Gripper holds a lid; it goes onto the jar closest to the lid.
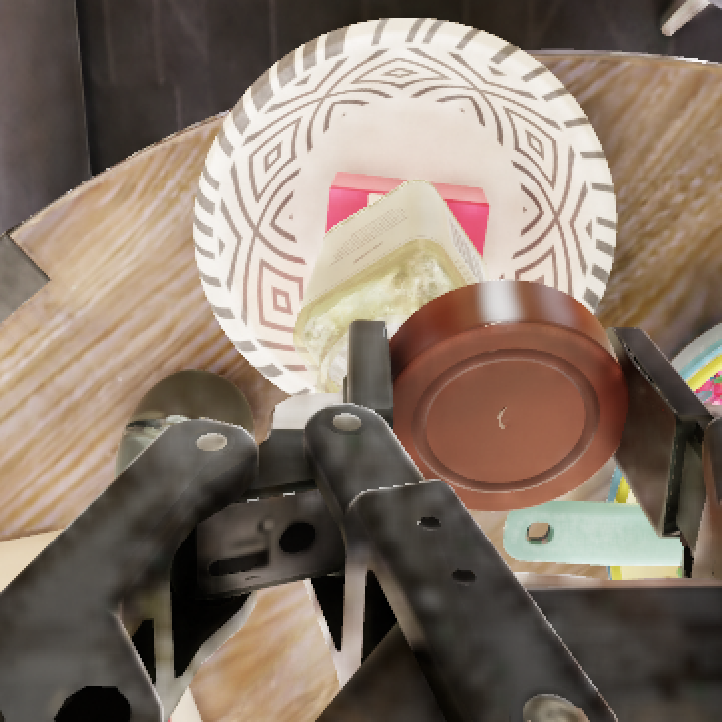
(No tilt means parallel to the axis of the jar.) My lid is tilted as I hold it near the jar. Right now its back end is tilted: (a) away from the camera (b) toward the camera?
a

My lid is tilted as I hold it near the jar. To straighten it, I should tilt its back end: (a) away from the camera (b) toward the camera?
b

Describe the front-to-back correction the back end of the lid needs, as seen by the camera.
Leaning toward the camera

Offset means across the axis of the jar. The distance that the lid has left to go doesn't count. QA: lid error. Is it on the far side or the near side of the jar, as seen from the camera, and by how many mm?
Near side, 12.0 mm

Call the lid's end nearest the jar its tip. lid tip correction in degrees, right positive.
2

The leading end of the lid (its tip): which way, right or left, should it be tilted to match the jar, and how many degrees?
Right, 2°

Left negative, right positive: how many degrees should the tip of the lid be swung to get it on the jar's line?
2°

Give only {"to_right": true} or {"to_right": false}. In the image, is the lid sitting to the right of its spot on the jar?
{"to_right": true}

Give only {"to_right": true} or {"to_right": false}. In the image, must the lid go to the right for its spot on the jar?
{"to_right": false}
